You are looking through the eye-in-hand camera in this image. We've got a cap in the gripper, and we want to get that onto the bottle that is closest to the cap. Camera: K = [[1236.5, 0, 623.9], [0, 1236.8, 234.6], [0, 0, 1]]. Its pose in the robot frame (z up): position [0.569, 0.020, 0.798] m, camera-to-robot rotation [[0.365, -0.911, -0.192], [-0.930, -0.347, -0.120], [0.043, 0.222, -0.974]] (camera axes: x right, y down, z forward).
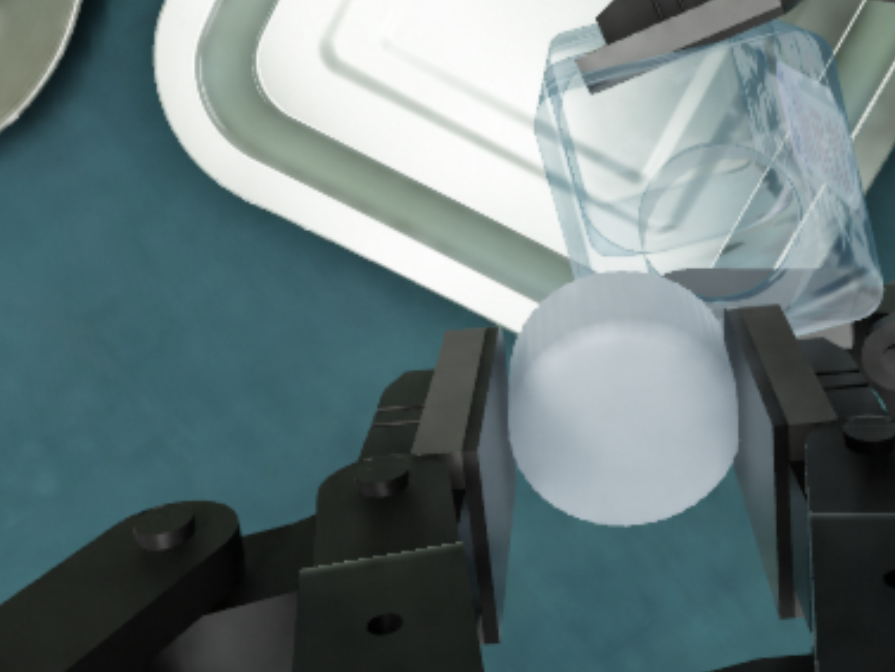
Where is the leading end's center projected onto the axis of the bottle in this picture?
(738, 256)
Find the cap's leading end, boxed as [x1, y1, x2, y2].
[509, 268, 730, 465]
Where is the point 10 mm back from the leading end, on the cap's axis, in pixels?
(624, 407)
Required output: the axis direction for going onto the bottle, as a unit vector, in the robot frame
[0.00, 0.00, -1.00]
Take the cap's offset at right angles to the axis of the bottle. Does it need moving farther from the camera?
No.
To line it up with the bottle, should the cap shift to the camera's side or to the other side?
the camera's side
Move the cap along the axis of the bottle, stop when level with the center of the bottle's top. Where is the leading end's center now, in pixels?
(614, 317)
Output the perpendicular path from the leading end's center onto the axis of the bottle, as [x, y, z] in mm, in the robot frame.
[20.0, -8.7, 0.0]
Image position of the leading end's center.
(620, 370)
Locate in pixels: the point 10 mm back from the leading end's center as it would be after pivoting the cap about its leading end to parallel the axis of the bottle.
(623, 396)
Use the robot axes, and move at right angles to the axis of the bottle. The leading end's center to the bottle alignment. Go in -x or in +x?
+x
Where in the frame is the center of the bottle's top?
(717, 217)
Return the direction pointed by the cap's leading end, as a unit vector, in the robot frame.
[0.14, 0.06, -0.99]
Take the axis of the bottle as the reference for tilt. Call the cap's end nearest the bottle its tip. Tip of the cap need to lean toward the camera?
No
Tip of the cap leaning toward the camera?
Yes
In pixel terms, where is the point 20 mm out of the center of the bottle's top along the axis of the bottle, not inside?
(734, 248)
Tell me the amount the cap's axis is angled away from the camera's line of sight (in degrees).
28
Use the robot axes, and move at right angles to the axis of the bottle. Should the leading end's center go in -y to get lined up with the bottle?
Yes
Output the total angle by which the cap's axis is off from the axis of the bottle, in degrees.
9
